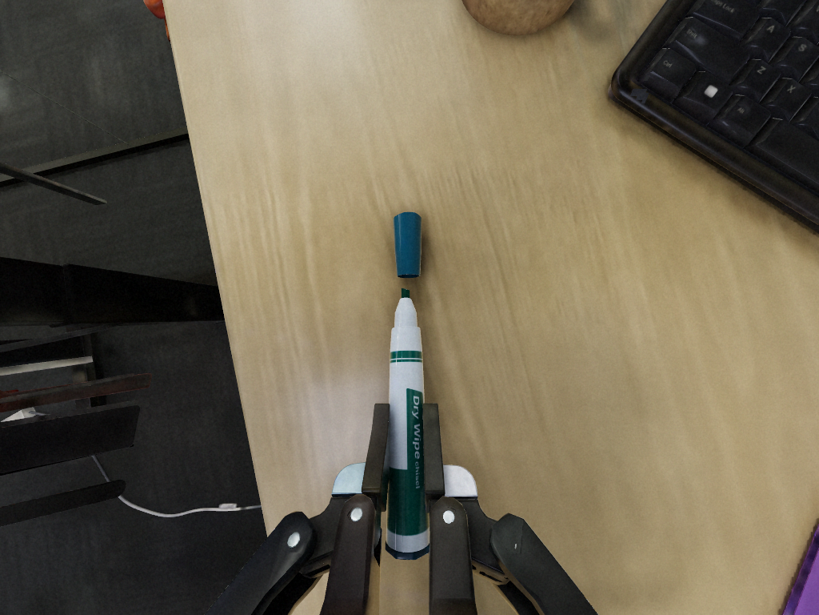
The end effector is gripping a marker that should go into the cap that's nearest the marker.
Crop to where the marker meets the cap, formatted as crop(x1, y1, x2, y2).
crop(370, 240, 470, 340)
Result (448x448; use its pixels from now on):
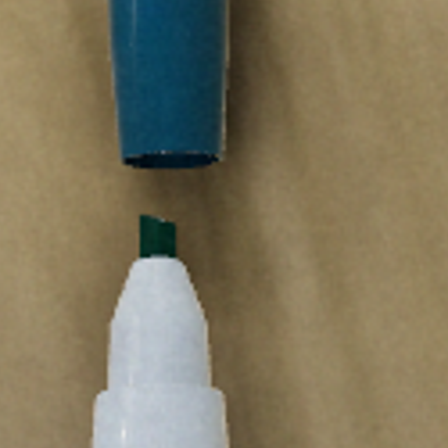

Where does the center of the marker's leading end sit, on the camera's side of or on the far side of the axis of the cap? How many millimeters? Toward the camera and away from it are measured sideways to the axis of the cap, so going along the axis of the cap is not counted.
Hard to tell from this view: probably between 8.0 mm to the camera's side and 5.0 mm to the far side. I'd look again from closer, or from another side.

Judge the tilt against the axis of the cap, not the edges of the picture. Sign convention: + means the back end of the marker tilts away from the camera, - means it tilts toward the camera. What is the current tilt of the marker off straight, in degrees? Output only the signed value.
-15

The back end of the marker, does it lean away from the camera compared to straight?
No

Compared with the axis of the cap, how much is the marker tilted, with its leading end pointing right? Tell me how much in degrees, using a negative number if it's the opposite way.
1

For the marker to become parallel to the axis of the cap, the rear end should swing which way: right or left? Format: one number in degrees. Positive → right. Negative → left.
1

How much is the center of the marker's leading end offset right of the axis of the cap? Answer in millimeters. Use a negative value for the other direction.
-2.5
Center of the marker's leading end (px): (153, 211)
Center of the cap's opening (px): (171, 160)
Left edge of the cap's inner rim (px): (122, 162)
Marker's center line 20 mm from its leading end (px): (155, 362)
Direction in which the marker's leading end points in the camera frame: [-0.01, -0.95, 0.30]
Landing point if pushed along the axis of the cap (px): (152, 154)
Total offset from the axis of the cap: 5.5 mm
